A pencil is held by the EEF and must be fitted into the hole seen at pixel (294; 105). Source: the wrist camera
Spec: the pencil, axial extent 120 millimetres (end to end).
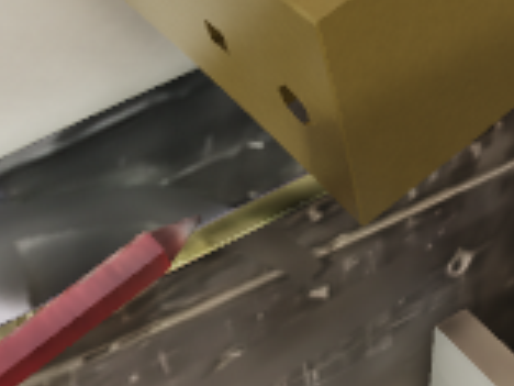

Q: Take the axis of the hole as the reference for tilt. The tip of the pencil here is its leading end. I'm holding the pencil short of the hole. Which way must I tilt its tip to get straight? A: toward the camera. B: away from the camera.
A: A

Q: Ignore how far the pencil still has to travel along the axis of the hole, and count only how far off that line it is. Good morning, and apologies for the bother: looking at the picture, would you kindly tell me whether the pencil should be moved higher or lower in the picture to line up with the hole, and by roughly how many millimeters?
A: Higher, by 5.6 mm

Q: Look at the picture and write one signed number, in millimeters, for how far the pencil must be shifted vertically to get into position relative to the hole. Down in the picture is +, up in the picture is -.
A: -5.6 mm

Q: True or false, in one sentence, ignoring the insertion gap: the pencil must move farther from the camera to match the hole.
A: False, it must not move farther from the camera.

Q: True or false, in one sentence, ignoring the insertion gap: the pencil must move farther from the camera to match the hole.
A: False, it must not move farther from the camera.

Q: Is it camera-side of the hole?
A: No.
